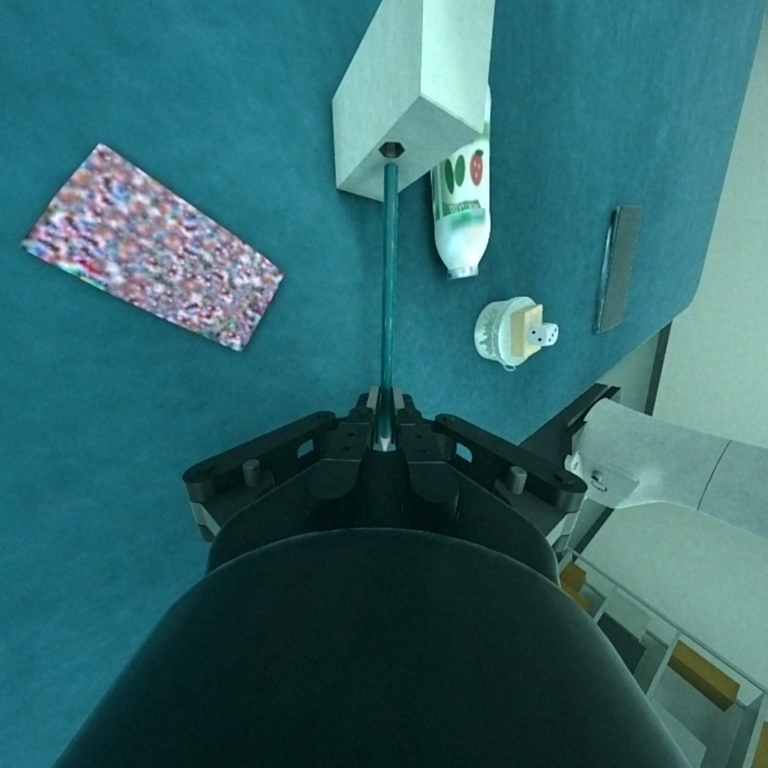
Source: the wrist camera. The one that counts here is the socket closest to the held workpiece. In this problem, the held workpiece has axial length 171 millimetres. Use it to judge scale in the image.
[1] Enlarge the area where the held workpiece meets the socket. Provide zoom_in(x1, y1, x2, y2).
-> zoom_in(340, 110, 460, 230)
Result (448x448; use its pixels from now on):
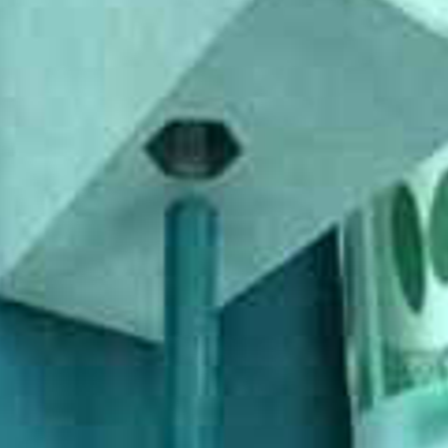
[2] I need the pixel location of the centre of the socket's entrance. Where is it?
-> (193, 149)
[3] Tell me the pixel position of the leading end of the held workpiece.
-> (191, 207)
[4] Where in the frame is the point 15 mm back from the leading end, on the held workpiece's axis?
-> (188, 339)
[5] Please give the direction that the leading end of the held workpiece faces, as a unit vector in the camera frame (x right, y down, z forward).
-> [0.02, -0.95, -0.31]
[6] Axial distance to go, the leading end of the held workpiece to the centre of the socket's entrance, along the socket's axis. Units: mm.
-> 3.4 mm
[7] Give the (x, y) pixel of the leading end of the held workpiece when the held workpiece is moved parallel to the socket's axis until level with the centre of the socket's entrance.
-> (192, 177)
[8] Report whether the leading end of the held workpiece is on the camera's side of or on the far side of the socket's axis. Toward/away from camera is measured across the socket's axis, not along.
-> Far side
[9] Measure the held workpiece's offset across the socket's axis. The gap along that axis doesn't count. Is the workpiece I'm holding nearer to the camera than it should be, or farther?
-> It's farther than it should be.
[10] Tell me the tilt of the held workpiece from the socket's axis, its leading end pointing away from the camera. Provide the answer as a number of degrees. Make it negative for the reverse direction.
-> -2
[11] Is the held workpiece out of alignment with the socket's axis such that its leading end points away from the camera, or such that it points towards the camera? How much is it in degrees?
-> 2° towards
